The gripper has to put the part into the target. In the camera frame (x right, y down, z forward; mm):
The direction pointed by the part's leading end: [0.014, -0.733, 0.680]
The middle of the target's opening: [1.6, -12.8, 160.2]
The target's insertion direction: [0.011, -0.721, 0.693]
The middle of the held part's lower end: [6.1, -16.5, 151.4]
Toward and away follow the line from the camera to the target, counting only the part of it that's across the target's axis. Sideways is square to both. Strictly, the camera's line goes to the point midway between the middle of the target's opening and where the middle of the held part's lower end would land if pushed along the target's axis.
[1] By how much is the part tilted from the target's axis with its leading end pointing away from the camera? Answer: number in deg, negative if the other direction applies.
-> -1
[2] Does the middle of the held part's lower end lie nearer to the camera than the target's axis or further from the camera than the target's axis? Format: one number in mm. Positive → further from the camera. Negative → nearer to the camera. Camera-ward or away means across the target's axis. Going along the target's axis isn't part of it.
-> -8.8
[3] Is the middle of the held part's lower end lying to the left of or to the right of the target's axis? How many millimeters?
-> 4.8 mm right
